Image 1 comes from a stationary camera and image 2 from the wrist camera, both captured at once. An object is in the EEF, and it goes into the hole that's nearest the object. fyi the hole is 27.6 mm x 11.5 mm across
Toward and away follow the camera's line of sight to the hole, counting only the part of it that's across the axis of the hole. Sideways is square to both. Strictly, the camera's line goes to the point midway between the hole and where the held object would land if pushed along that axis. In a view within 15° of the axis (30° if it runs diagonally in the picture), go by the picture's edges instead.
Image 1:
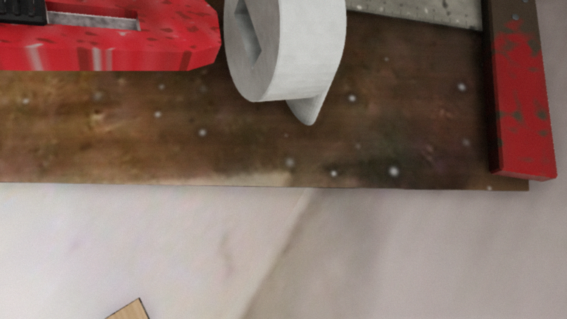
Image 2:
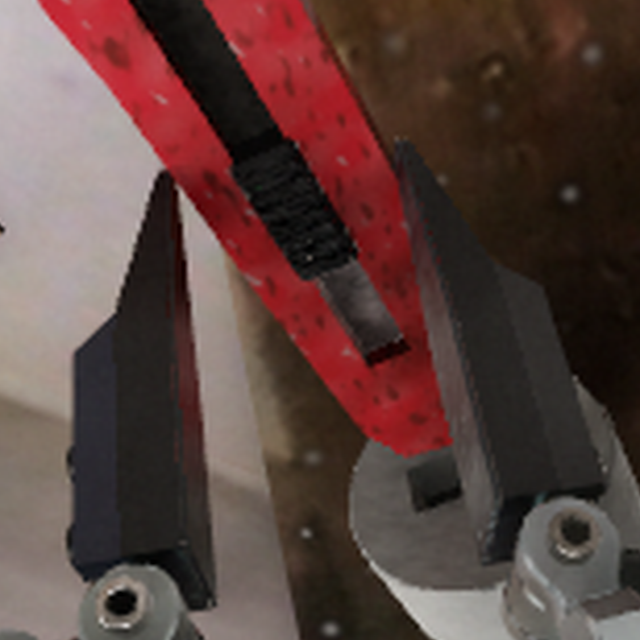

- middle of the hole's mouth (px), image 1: [246, 30]
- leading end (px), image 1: [216, 32]
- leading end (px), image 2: [453, 423]
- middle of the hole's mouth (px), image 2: [474, 467]
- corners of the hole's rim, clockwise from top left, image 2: [405, 470], [532, 420], [547, 463], [414, 514]
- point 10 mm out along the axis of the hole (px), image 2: [456, 437]
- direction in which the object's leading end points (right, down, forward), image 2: [0.39, 0.64, 0.67]
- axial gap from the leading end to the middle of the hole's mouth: 11.7 mm
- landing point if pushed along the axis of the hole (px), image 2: [474, 459]
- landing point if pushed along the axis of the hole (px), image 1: [245, 33]

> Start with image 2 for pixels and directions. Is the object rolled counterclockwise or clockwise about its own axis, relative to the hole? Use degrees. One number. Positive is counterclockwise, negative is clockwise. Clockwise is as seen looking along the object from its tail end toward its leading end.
1

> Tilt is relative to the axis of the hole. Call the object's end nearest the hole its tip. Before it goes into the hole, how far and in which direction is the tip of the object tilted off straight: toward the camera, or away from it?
3° away from the camera

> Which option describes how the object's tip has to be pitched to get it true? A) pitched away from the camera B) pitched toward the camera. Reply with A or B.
B

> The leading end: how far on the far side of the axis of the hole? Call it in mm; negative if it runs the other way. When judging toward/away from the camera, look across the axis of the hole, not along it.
1.7

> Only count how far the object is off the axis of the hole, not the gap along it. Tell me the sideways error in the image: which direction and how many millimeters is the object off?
Right, 0.9 mm

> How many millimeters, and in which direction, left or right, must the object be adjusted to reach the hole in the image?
0.9 mm, left

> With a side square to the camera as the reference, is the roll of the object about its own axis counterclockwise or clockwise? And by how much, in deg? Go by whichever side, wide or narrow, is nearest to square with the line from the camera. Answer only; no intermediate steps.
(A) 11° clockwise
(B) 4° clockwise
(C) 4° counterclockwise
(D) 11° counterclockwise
A
